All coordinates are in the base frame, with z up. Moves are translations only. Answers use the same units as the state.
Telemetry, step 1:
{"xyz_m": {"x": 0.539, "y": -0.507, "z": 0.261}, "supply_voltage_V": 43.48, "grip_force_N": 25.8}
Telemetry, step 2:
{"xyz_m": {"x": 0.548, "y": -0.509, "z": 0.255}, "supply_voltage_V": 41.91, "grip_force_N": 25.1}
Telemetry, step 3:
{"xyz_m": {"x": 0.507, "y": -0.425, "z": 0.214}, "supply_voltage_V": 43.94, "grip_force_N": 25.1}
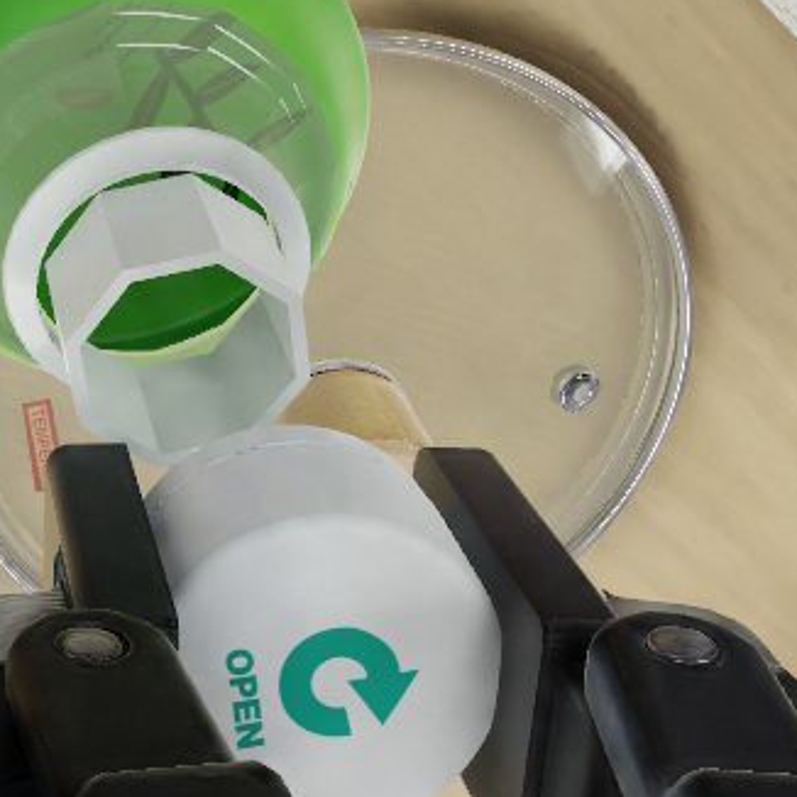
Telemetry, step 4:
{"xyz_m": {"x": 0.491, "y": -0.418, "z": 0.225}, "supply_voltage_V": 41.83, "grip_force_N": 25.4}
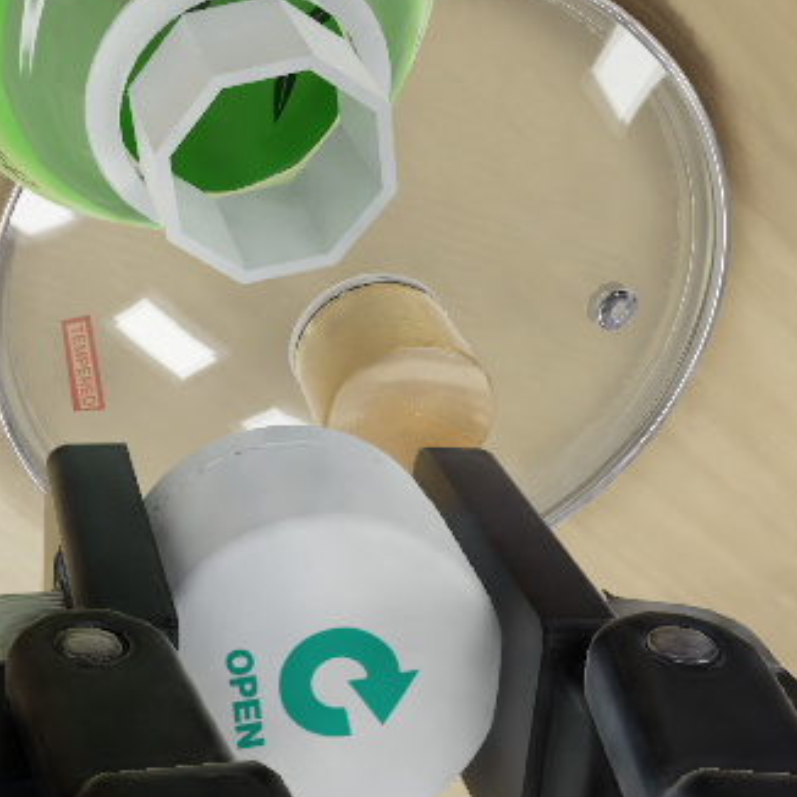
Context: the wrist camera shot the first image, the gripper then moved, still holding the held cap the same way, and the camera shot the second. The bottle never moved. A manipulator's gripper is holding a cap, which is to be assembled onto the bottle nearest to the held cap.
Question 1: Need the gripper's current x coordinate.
0.491 m
